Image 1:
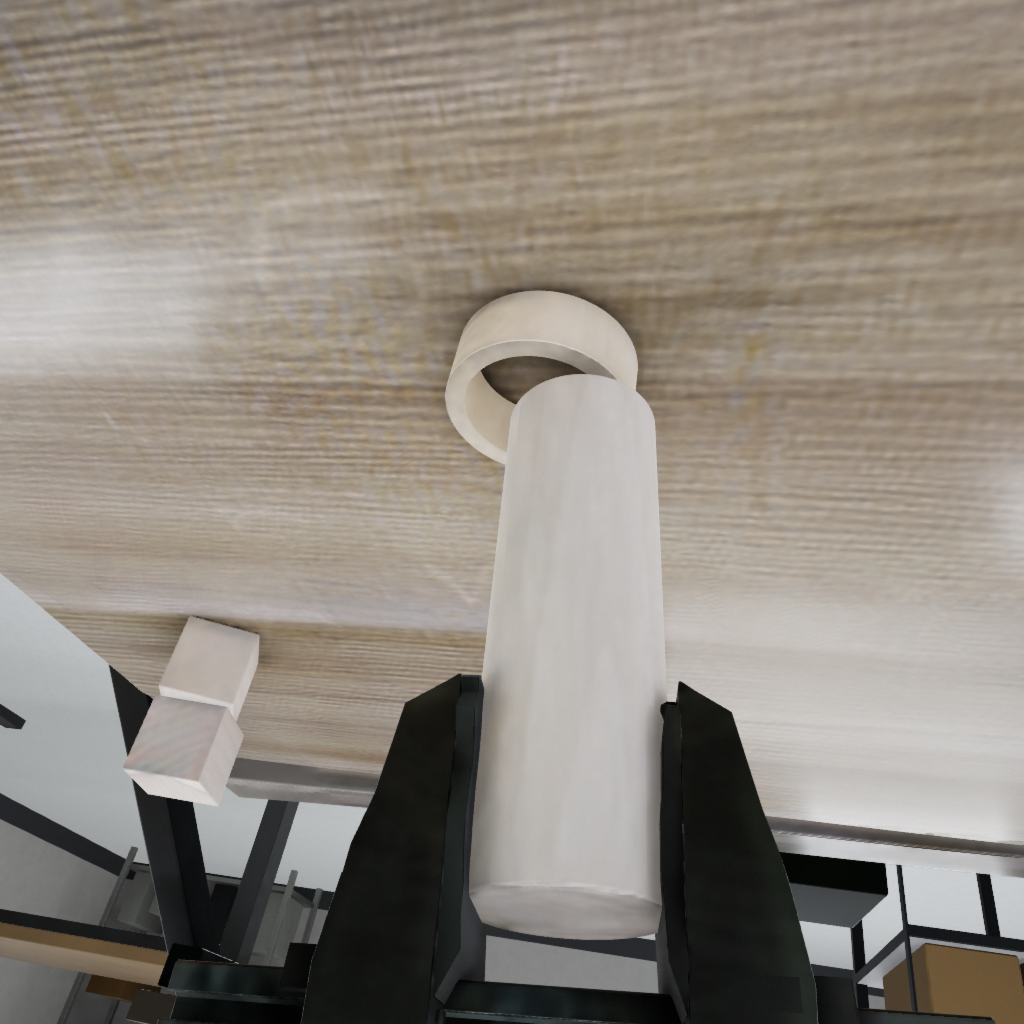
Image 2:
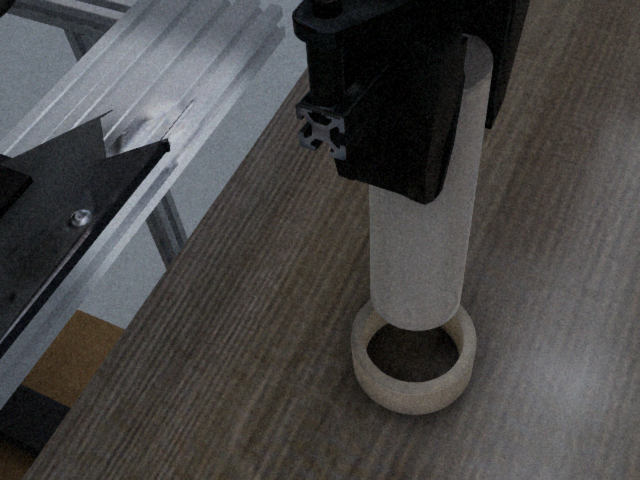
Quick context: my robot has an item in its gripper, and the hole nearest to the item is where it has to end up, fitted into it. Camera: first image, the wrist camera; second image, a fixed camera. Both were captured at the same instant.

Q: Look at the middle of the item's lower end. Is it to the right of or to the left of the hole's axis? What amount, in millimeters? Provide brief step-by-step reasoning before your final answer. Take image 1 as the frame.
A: Leading end at [582, 427], hole at [537, 413]
Gap along the axis ≈ 7.5 mm
Pushed straight in, it lands at [586, 401]
Its miss has a component of 45.8 px to the right
Scale that way ≈ 4.68 px/mm
Offset = 45.8 / 4.68 = 9.8 mm
=> right, 9.8 mm
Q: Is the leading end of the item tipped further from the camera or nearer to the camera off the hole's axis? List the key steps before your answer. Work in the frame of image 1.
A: Leading end at [582, 427]
50 mm back along its center line: [574, 641]
If it were straight, that would be at [548, 643]
The difference has a component of 6.0 px nearer to the camera
At about 2.79 px/mm, that's 6.0 / 2.79 = 2.2 mm
Its rear end leans asin(2.2 / 50) = 3° that way, so its leading end points further from the camera
=> further
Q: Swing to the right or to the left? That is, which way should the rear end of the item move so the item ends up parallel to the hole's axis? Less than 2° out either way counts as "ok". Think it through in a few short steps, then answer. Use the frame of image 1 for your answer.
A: Leading end at [582, 427]
50 mm back along its center line: [574, 641]
If it were straight, that would be at [548, 643]
The difference has a component of 24.5 px to the right
At about 5.96 px/mm, that's 24.5 / 5.96 = 4.1 mm
Its rear end leans asin(4.1 / 50) = 5° that way, so its leading end points to the left
=> left
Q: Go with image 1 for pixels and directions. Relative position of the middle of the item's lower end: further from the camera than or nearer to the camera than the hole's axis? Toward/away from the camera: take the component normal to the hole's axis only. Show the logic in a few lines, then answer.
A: Image 1: leading end at [582, 427], hole at [537, 413]
Image 2: leading end at [415, 294], hole at [413, 336]
Let g be the gap along the axis, d the offset away from image 1's camera, and s the offset to the right in image 1
s ≈ 9.8 mm
In image 1 it looks 1.0 mm out along the axis: 0.73 g + 0.68 d - 0.03 s = 1.0
In image 2 it looks 13.8 mm out along the axis: 0.49 g - 0.47 d + 0.74 s = 13.8
Solving: g = 7.5 mm, d = -6.1 mm
=> nearer
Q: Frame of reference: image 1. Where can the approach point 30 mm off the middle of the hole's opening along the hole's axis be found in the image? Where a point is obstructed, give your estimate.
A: [515, 524]
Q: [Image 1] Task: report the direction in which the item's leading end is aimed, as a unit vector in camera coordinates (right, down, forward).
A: [0.08, -0.78, 0.62]
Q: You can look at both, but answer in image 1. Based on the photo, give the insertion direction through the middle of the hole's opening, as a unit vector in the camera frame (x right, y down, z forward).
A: [0.16, -0.79, 0.59]
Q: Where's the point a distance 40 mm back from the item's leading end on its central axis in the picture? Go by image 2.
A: [420, 210]
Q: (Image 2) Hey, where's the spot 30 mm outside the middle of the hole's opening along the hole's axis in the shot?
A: [415, 287]
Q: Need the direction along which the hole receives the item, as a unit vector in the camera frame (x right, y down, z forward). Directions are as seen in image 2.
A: [0.08, 0.60, 0.80]
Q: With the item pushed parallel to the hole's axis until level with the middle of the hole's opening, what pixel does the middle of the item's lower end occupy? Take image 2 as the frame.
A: [414, 306]
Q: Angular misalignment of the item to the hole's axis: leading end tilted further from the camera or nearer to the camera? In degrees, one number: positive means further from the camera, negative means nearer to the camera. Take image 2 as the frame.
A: -5
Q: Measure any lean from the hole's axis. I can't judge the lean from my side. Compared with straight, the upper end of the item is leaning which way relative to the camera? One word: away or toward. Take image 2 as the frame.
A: away
